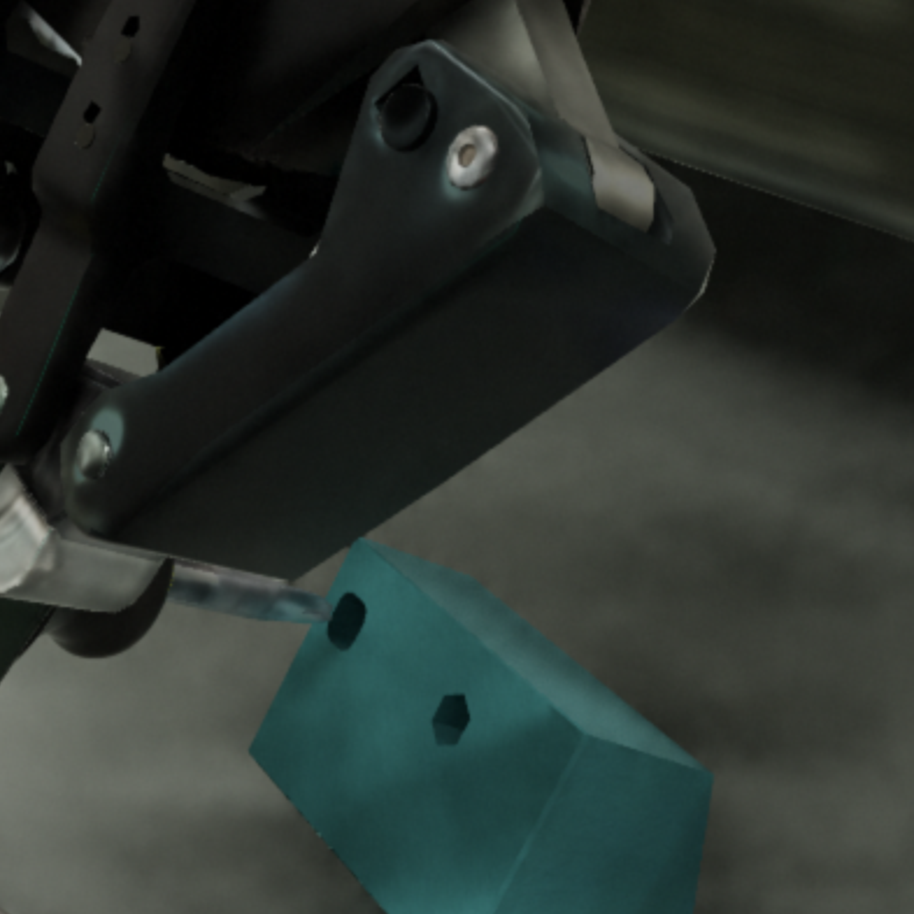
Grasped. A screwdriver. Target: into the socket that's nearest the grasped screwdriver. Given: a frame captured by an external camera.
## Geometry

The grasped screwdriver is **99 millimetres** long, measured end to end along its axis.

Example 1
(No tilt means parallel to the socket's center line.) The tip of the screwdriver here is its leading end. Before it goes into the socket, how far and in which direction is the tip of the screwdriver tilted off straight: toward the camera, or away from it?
11° away from the camera
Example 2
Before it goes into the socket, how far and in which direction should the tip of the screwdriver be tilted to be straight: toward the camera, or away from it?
11° toward the camera
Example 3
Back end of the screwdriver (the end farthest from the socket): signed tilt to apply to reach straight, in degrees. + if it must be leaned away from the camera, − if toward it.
11°
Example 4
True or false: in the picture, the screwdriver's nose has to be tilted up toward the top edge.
False
